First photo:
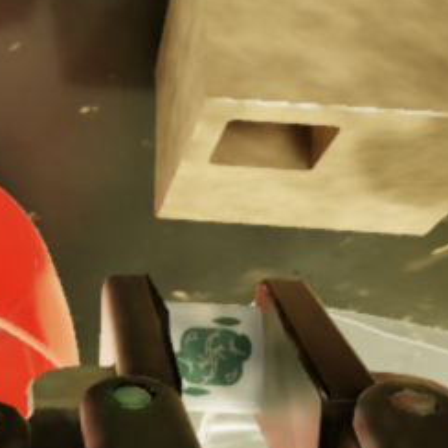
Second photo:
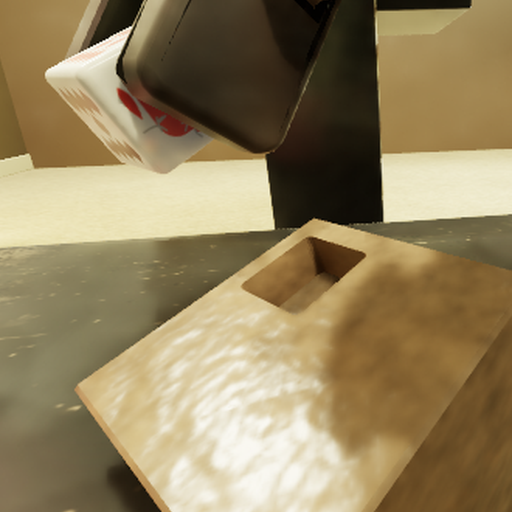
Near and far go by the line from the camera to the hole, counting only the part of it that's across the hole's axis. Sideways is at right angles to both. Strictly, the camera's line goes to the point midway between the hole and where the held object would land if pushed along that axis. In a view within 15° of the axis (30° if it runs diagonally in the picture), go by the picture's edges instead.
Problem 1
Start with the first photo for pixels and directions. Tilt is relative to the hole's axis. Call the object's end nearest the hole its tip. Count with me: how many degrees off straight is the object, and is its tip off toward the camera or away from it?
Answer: 11 degrees, toward the camera.

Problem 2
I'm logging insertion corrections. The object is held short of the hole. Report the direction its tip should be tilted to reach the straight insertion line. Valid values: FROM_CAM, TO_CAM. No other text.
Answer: FROM_CAM

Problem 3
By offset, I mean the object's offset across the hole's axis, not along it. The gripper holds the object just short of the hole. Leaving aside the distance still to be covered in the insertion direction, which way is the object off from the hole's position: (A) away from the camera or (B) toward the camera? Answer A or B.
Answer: A

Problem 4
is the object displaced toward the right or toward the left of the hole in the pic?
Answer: toward the left
